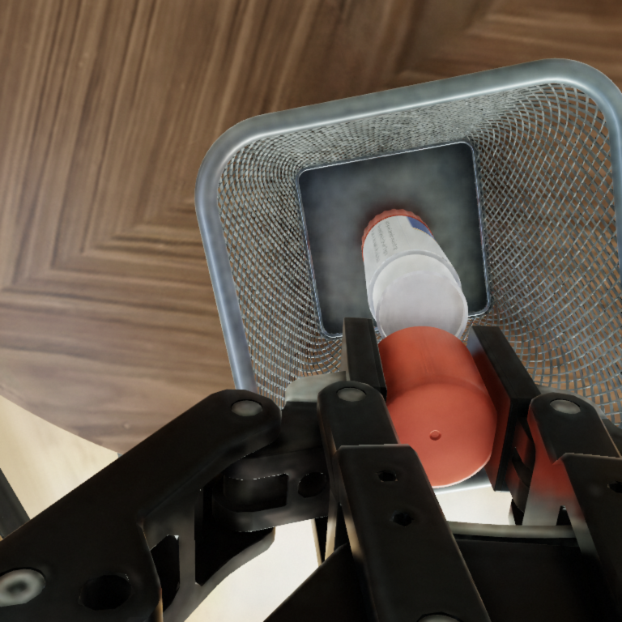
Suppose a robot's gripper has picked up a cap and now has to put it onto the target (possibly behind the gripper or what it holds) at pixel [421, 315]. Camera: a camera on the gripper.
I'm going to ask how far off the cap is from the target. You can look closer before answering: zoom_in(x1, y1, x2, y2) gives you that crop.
zoom_in(180, 200, 500, 520)
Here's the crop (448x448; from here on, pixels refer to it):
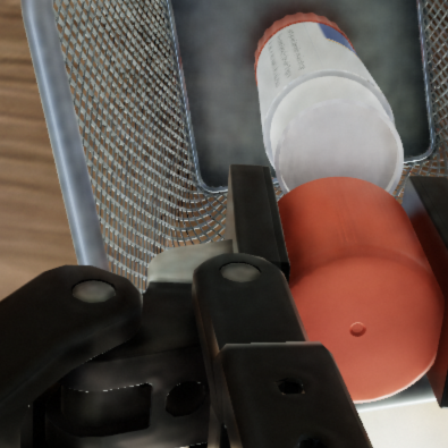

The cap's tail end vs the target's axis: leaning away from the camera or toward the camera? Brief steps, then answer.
If it were straight, the cap would be seen about 22° from end-on
It's seen about 28° from end-on
Its tail end leans 28 - 22 = 6° away from the camera, so its leading end points toward the camera
Answer: Away

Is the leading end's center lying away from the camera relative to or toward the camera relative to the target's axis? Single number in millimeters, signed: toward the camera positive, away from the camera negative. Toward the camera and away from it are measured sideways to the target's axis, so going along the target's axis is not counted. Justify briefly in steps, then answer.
Leading end at (334, 248), target at (338, 161)
Gap along the axis ≈ 13.5 mm
Pushed straight on, it lands at (327, 221)
Its miss has a component of 54.1 px away from the camera
Scale that way ≈ 5.25 px/mm
Offset = 54.1 / 5.25 = 10.3 mm
Answer: -10.3

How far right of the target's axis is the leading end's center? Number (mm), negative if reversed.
-5.2

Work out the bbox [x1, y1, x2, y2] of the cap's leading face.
[255, 175, 413, 317]

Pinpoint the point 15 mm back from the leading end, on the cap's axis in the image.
(347, 292)

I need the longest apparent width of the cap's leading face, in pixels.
159

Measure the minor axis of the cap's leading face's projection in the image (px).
140

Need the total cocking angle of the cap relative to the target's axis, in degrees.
6
